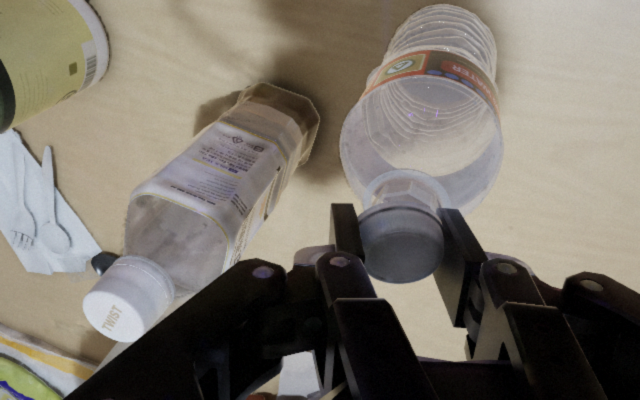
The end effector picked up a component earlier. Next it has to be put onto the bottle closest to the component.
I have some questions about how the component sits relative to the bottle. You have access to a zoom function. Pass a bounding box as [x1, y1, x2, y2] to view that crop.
[360, 150, 510, 300]
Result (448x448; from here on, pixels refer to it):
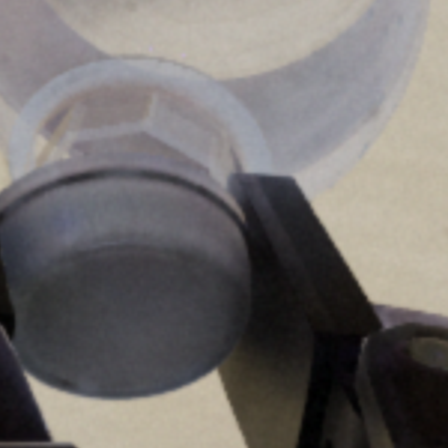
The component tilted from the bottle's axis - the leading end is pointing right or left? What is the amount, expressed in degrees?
left, 15°
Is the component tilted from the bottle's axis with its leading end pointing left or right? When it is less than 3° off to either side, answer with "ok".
left
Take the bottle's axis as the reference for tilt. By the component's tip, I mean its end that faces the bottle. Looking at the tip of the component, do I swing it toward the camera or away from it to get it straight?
Away
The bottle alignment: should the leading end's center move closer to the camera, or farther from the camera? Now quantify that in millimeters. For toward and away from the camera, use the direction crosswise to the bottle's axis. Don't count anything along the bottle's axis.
farther, 1.8 mm
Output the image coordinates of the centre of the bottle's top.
(130, 211)
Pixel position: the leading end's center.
(106, 248)
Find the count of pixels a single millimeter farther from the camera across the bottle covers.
7.3
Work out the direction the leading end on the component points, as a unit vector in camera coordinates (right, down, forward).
[0.01, -0.63, 0.78]
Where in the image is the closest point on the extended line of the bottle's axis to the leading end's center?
(117, 264)
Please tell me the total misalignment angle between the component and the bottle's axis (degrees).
16°
